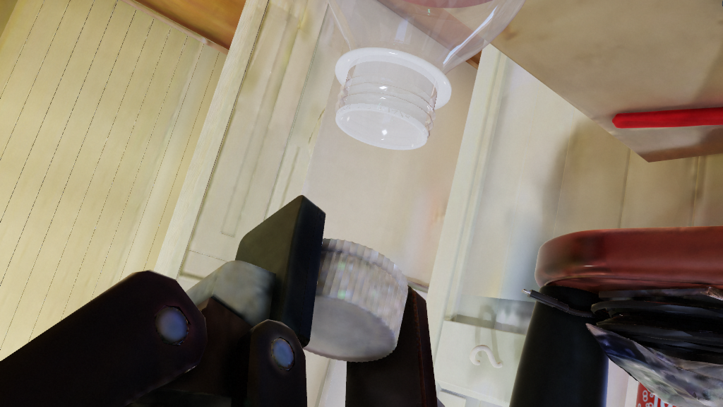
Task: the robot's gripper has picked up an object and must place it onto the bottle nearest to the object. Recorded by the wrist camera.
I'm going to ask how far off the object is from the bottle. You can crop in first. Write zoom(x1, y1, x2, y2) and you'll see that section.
zoom(220, 20, 560, 360)
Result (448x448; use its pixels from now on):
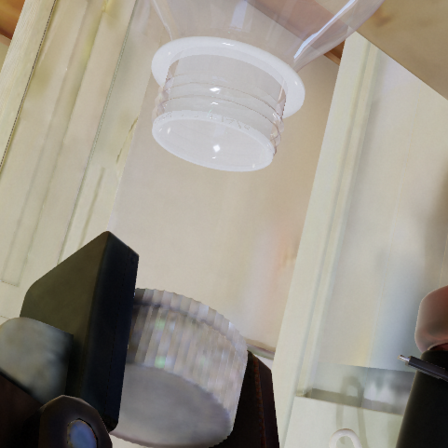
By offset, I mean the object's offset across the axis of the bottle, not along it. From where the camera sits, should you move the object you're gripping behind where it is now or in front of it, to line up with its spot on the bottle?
Behind
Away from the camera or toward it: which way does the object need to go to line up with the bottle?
away
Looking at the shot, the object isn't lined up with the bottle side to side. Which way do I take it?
Left
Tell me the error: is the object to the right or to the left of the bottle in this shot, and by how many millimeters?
To the right, 0.7 millimeters
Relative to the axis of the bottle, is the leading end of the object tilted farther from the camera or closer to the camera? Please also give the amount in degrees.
26° farther
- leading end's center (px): x=165, y=339
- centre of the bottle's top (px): x=211, y=146
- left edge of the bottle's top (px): x=150, y=130
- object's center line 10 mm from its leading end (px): x=152, y=387
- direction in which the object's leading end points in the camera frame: [0.21, -0.73, 0.65]
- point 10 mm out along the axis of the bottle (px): x=199, y=192
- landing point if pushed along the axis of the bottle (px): x=216, y=140
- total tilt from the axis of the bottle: 26°
